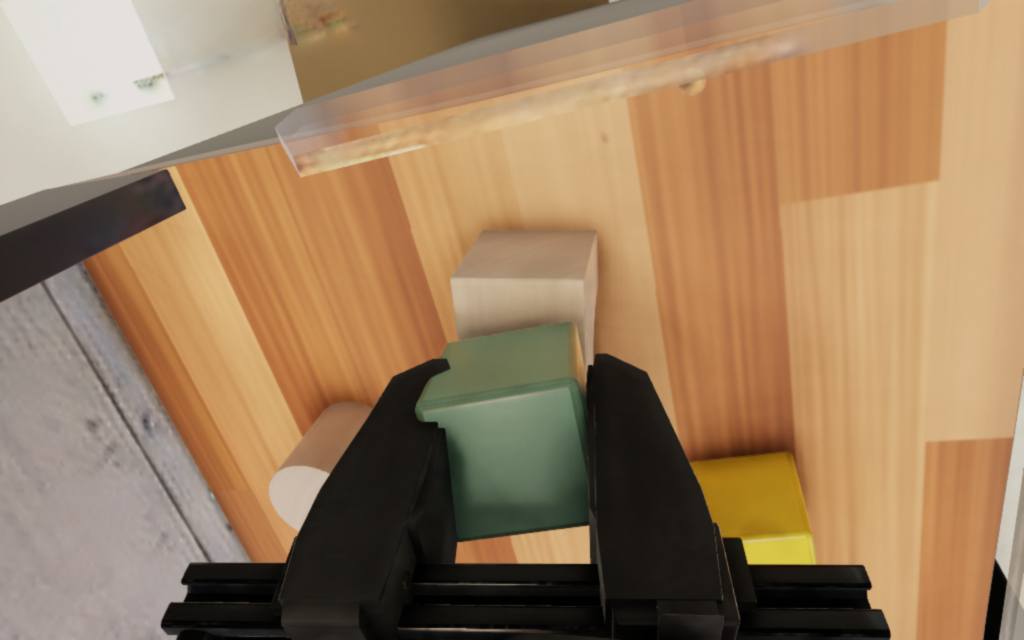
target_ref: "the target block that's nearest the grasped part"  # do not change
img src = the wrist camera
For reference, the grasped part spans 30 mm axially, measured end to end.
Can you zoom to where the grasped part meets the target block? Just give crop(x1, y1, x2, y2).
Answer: crop(300, 100, 760, 560)
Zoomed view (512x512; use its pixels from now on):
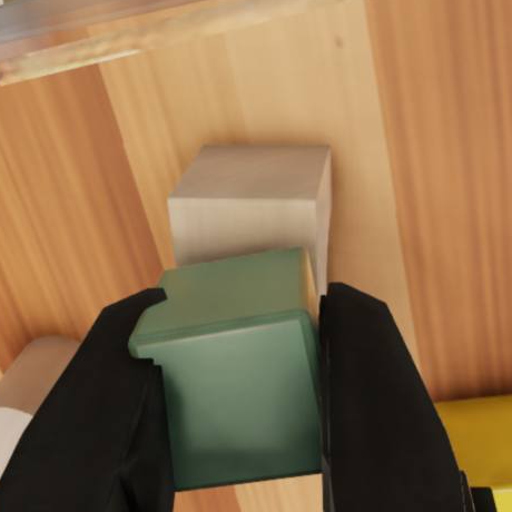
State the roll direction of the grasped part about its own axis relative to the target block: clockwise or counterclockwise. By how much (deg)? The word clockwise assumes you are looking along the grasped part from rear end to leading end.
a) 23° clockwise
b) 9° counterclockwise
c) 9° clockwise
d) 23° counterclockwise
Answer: b
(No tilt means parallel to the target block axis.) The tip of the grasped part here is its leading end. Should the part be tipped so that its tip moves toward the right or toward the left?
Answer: Its tip should move toward the right.
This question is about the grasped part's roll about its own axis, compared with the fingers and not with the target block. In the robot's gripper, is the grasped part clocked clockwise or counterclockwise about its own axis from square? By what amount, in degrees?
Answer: 9° counterclockwise
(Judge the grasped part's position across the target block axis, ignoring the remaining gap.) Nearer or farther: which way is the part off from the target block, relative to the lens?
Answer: Nearer
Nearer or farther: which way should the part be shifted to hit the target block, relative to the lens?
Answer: Farther
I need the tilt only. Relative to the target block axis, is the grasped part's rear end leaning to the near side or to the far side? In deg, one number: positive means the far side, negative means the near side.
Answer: -11
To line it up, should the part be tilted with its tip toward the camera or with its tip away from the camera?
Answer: Tilt it 11° with its tip toward the camera.
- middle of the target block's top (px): x=250, y=333
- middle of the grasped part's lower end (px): x=247, y=323
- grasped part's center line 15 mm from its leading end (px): x=241, y=361
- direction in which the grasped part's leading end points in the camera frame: [0.08, -0.33, 0.94]
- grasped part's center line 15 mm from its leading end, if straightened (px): x=230, y=372
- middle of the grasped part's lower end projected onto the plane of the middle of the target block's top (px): x=255, y=300
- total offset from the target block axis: 8.4 mm
